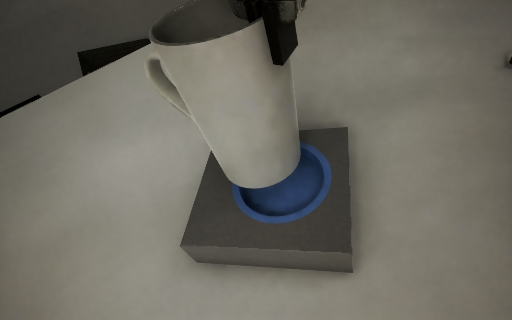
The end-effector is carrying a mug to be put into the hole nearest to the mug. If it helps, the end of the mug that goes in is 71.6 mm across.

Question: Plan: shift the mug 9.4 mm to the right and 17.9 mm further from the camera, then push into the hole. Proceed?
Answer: Not yet. That move goes the wrong way. Tilt the mug's top 2.7° to the left and 4.5° nearer to the camera, pivoting on its lower end. Shift the mug 9.4 mm to the right and 17.9 mm nearer to the camera. Then guide it straight in.

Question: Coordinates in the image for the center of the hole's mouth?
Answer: (280,178)

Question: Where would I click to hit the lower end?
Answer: (261,158)

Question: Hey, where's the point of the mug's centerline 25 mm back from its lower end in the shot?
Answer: (254,137)

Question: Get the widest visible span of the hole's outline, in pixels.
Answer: 87

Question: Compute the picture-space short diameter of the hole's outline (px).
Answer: 68

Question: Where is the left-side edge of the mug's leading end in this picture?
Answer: (224,170)

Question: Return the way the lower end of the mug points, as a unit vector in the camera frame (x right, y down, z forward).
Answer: [0.23, 0.69, 0.68]

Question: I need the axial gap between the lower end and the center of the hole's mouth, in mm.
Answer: 13.0

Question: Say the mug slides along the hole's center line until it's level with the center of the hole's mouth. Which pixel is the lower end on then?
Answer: (264,167)

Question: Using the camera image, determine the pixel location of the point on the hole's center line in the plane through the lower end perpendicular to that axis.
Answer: (276,169)
